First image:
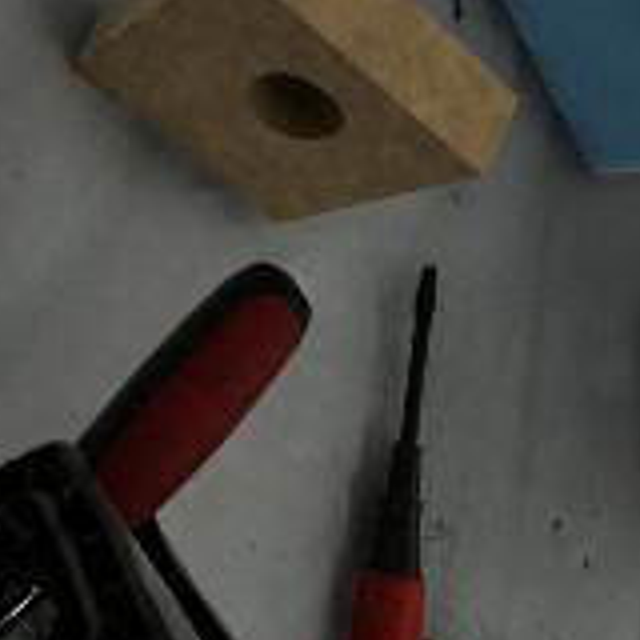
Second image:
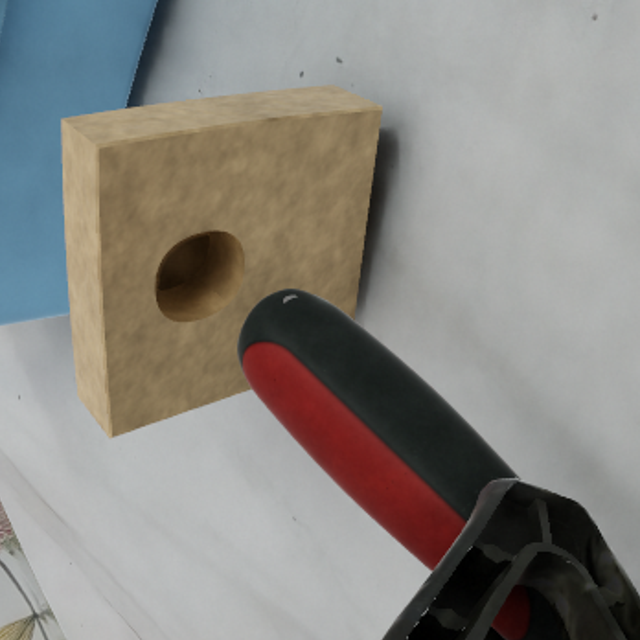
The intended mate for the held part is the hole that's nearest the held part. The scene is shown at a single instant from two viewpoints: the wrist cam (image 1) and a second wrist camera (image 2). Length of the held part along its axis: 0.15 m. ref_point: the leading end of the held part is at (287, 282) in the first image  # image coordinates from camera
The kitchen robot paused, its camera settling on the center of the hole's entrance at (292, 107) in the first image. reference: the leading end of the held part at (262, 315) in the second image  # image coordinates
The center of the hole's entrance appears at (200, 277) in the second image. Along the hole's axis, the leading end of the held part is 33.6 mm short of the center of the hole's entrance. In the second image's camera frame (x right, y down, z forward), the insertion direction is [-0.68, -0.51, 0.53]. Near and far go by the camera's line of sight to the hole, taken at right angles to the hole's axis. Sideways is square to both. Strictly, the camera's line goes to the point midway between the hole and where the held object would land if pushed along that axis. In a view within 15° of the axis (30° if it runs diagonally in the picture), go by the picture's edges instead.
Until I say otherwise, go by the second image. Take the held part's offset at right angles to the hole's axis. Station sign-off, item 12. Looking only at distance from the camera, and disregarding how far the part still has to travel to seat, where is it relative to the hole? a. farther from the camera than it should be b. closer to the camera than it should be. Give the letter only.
b

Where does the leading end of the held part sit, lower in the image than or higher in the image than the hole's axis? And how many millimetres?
2 mm higher

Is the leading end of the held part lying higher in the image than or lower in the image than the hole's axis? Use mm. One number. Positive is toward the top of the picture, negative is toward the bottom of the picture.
+2

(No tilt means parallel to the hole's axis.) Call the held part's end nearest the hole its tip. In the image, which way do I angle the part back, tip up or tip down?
Tip down

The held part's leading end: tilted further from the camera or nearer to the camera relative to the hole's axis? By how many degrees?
15.8° nearer
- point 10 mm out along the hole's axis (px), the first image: (272, 150)
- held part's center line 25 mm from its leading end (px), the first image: (195, 382)
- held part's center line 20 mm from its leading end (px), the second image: (343, 398)
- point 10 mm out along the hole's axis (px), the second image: (226, 298)
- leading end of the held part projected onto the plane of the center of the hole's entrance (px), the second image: (167, 236)
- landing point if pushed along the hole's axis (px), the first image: (357, 130)

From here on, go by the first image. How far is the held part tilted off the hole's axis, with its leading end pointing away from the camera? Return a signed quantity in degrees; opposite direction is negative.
+1.0

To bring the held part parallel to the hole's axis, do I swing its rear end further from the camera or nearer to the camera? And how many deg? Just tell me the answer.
1.0° further

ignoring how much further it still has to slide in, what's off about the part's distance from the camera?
it's too close
